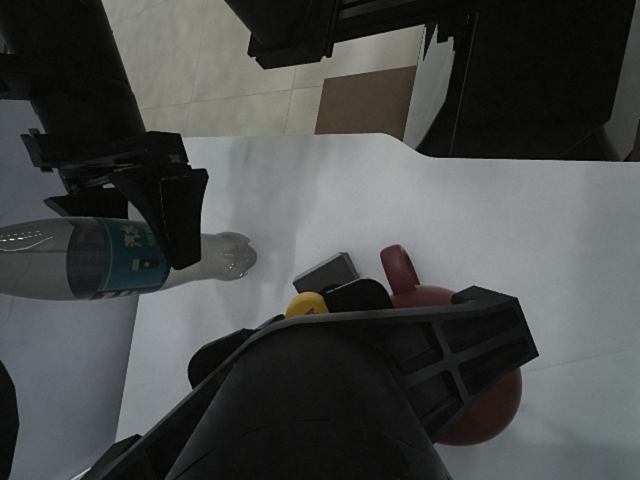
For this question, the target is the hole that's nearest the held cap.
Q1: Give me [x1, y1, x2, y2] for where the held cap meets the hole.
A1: [240, 220, 400, 380]
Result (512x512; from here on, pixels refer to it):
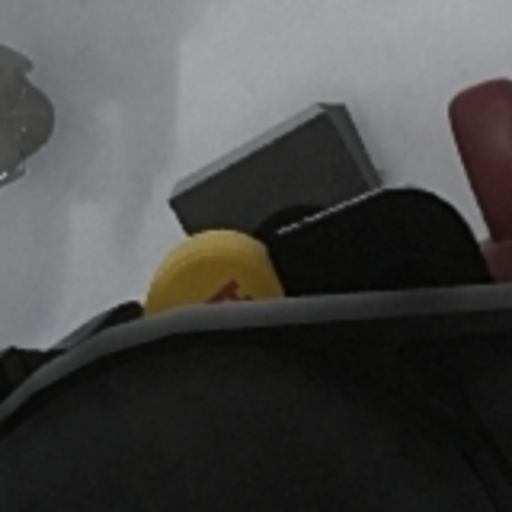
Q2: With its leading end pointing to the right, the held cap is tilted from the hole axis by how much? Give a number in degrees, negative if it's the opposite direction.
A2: -0.5
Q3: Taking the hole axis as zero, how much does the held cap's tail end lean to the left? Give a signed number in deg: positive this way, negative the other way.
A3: -0.5
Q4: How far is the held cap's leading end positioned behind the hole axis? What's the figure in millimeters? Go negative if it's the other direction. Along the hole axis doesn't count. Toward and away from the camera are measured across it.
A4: -5.2
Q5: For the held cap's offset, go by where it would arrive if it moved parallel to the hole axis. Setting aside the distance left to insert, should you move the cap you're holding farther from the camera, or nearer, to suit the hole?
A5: Farther
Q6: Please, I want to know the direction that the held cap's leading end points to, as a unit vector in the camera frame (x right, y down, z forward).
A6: [-0.03, 0.03, 1.00]
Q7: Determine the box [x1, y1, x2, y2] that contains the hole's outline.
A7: [244, 204, 364, 324]
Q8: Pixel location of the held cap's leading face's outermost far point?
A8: [229, 371]
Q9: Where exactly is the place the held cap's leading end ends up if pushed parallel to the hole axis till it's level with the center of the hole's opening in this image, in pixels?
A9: [222, 257]
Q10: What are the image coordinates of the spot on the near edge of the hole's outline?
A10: [296, 205]
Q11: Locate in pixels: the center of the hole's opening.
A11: [304, 264]
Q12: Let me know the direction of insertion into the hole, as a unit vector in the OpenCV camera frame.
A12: [-0.03, -0.01, 1.00]
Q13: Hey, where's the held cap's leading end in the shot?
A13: [220, 300]
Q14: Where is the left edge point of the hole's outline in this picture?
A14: [244, 273]
